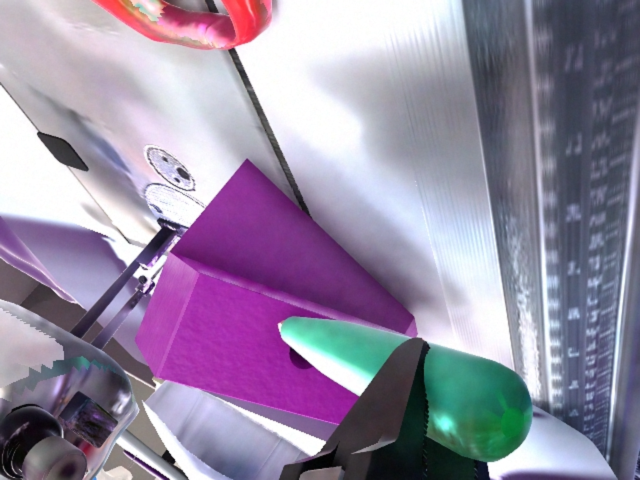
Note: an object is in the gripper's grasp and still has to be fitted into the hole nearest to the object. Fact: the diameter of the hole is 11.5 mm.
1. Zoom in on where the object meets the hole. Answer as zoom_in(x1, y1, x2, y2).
zoom_in(200, 270, 340, 410)
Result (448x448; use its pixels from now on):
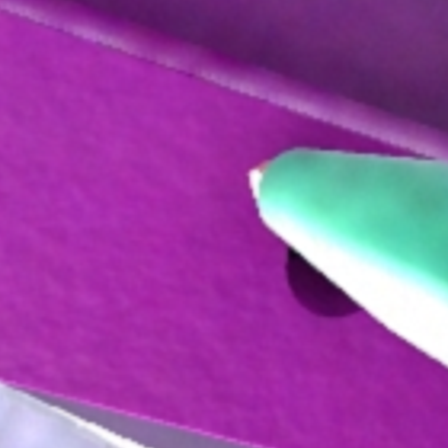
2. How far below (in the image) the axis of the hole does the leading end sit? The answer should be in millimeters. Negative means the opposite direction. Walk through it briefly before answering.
Leading end at (254,174), hole at (341,260)
Gap along the axis ≈ 2.3 mm
Pushed straight in, it lands at (245,168)
Its miss has a component of 104.2 px toward the top of the picture
Scale that way ≈ 10.03 px/mm
Offset = 104.2 / 10.03 = 10.4 mm
=> -10.4
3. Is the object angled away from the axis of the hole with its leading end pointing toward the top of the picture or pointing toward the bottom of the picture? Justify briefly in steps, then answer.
Leading end at (254,174)
30 mm back along its center line: (407,238)
If it were straight, that would be at (386,267)
The difference has a component of 24.7 px toward the top of the picture
At about 11.91 px/mm, that's 24.7 / 11.91 = 2.1 mm
Its back end leans asin(2.1 / 30) = 4° that way, so its leading end points toward the bottom of the picture
=> Down
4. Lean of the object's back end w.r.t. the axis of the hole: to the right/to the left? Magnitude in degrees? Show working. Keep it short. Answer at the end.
Leading end at (254,174)
30 mm back along its center line: (407,238)
If it were straight, that would be at (386,267)
The difference has a component of 21.8 px to the right
At about 11.31 px/mm, that's 21.8 / 11.31 = 1.9 mm
Its back end leans asin(1.9 / 30) = 4° that way, so its leading end points to the left
=> Right, 4 degrees
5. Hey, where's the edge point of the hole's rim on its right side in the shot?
(394,252)
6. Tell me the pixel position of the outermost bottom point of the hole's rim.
(341,317)
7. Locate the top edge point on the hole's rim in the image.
(340,202)
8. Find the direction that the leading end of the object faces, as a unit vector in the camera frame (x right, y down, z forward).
[-0.47, -0.06, 0.88]
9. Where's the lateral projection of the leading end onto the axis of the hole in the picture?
(350,267)
